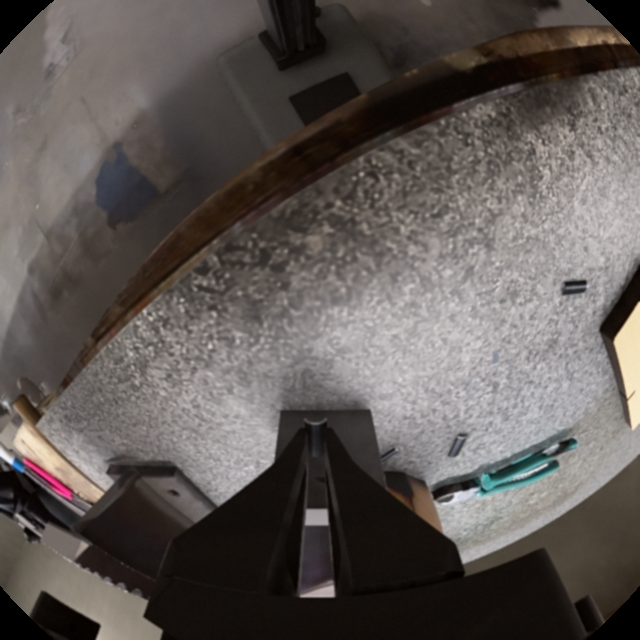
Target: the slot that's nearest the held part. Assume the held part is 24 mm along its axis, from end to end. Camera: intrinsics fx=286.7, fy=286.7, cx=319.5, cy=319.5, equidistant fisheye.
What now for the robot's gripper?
Swing the held part's rear end 4° farther from the camera, pivoting on its leading end. Move the held part 4 mm right and 2 mm closer to the camera. Then push it straight in.
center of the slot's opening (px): [325, 480]
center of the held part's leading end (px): [316, 454]
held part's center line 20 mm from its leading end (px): [315, 427]
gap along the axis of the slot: 18 mm
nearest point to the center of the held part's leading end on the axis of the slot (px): [326, 458]
